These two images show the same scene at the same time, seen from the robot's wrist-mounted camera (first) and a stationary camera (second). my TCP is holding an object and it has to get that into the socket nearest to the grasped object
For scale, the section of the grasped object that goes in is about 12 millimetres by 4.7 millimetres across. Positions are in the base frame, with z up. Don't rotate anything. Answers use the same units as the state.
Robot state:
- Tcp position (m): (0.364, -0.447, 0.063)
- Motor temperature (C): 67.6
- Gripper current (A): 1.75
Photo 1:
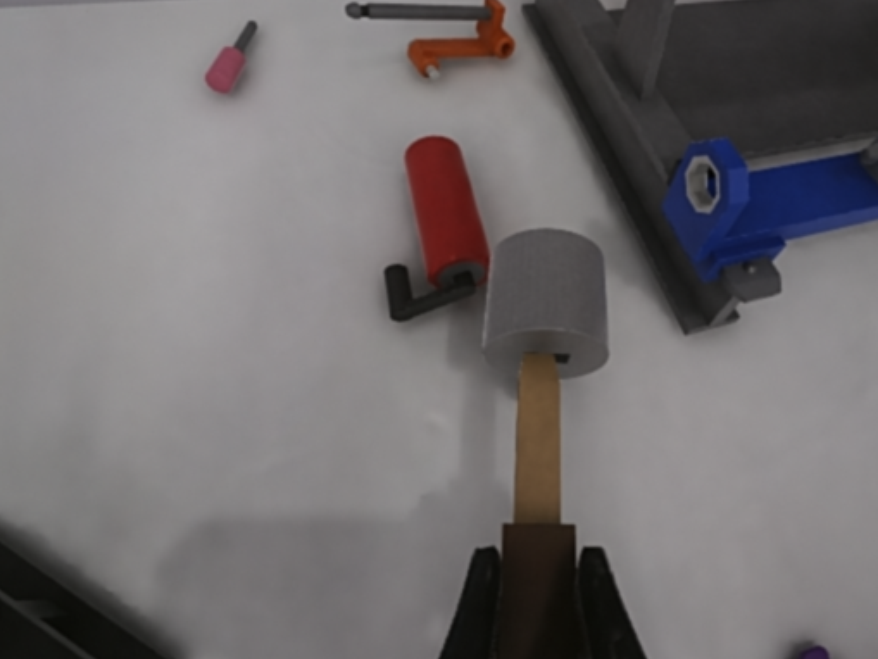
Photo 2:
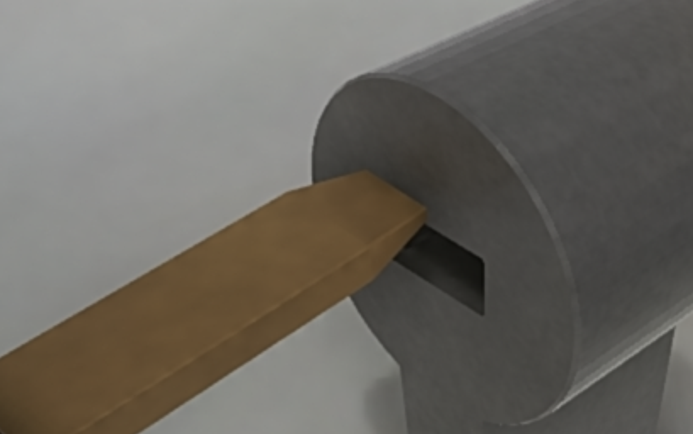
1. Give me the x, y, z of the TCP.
(0.364, -0.447, 0.063)
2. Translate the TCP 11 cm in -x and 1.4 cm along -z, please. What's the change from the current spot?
(-0.110, 0.000, -0.014)
